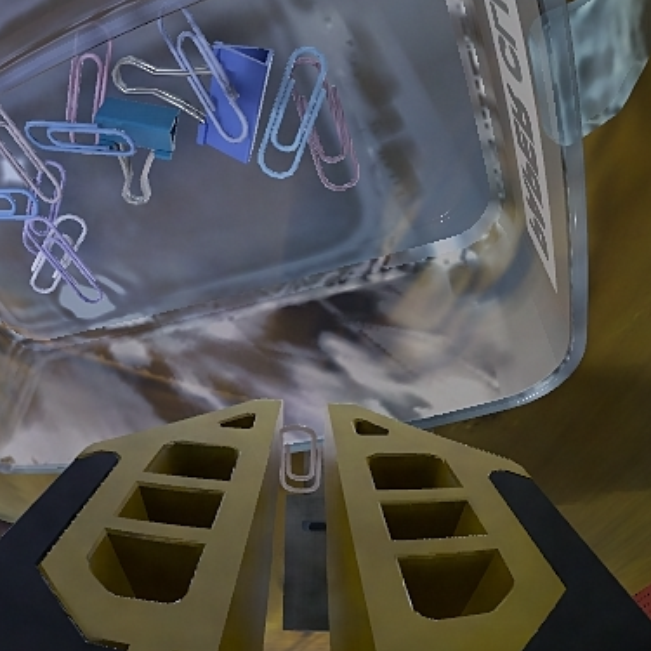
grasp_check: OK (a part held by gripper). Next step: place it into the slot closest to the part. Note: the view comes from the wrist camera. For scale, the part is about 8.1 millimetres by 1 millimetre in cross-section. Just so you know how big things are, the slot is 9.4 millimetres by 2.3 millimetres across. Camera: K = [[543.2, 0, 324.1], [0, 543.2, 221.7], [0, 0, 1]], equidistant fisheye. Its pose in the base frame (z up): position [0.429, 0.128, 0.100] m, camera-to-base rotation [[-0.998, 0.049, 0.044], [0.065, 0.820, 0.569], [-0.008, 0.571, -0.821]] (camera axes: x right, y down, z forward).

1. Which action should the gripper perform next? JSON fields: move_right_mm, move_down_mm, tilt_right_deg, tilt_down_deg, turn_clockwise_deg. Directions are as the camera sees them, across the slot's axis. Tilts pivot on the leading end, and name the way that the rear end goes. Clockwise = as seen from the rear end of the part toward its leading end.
{"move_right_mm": 4.8, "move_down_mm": 7.4, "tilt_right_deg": -6, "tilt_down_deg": 18, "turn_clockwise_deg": -1}
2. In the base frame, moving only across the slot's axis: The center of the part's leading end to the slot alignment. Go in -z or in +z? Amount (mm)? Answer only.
7.0 mm +z
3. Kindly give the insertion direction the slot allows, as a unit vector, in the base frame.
[0.00, 0.93, -0.37]
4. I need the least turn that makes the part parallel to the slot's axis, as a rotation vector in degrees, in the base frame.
[-18, 2, 6]
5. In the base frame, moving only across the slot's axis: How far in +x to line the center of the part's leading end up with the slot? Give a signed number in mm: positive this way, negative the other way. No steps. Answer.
-4.7
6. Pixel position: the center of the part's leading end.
(299, 491)
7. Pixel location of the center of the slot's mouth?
(323, 525)
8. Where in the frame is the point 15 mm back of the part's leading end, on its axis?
(300, 461)
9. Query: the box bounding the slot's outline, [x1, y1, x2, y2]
[301, 520, 345, 530]
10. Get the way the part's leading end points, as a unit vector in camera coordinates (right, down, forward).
[-0.04, 0.78, 0.62]
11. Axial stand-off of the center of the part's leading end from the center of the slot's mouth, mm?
Can't tell exactly from nearly end-on: roughly 0 to 5 mm. A side view would settle it.
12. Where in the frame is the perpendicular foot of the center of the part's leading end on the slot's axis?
(322, 525)
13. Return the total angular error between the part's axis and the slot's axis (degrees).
19.2
